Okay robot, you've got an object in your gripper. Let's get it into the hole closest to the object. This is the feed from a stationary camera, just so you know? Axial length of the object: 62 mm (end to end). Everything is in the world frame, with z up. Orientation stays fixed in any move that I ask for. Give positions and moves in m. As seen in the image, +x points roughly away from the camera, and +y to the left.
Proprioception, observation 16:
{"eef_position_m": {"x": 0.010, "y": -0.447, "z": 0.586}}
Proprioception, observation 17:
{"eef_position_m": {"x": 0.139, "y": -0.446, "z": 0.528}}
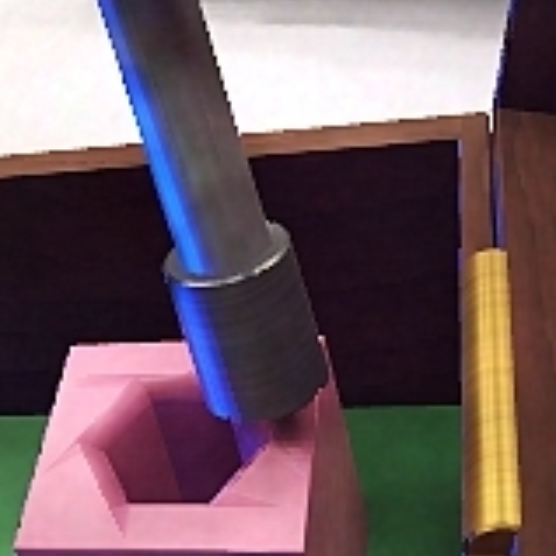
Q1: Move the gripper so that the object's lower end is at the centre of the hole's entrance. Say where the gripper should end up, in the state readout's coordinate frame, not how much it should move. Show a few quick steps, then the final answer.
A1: Now at {"x": 0.139, "y": -0.446, "z": 0.528}
Move by {"x": 0.002, "y": 0.010, "z": -0.005}
x: 0.139 + 0.002 = 0.141
y: -0.446 + 0.010 = -0.436
z: 0.528 - 0.005 = 0.523
Answer: {"x": 0.141, "y": -0.436, "z": 0.523}
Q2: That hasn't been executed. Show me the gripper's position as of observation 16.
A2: {"x": 0.010, "y": -0.447, "z": 0.586}
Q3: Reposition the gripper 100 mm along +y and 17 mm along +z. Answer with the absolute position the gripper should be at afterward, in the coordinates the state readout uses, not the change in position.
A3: {"x": 0.139, "y": -0.346, "z": 0.545}
